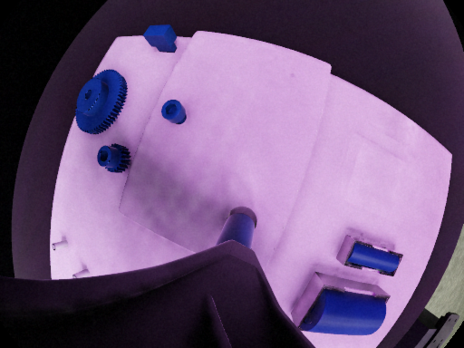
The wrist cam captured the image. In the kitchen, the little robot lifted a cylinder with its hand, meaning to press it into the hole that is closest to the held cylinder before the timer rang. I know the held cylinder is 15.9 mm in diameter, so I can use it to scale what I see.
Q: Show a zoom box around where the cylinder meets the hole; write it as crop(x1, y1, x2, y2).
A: crop(190, 180, 290, 280)
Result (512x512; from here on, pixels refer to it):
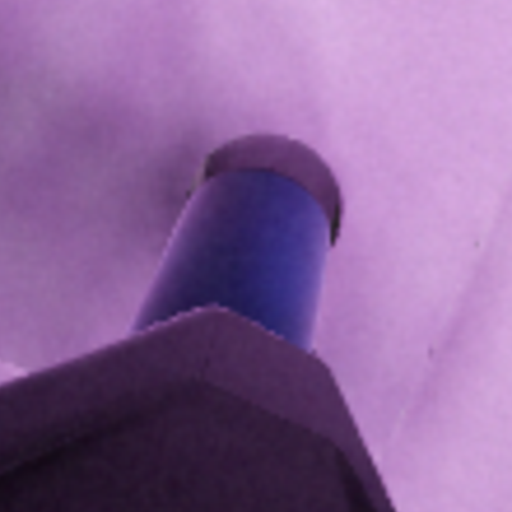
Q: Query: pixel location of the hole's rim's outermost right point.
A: (342, 210)
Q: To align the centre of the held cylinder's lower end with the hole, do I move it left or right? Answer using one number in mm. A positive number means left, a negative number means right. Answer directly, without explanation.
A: -0.5
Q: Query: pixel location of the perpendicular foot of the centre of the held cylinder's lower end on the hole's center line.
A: (260, 219)
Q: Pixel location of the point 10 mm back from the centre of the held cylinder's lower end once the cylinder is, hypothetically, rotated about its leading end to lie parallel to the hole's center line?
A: (248, 255)
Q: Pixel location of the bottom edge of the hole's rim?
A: (263, 284)
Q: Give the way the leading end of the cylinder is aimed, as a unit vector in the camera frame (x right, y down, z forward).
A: [0.18, -0.21, 0.96]
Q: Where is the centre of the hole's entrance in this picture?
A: (264, 209)
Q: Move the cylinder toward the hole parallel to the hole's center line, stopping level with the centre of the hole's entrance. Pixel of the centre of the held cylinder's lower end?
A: (259, 222)
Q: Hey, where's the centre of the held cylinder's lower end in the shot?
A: (255, 233)
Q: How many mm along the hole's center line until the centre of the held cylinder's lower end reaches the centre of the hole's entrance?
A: Hard to tell when looking along the axis: about 3 to 15 mm. A side view would settle it.
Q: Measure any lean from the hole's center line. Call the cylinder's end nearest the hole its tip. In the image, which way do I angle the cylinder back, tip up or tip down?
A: Tip down
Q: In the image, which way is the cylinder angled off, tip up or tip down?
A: Tip up
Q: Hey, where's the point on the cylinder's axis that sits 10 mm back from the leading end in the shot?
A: (241, 280)
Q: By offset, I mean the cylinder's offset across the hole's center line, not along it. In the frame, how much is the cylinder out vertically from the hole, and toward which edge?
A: 1.5 mm, toward the bottom edge
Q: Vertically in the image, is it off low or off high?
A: Low
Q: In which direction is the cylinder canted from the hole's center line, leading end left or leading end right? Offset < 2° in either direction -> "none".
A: right
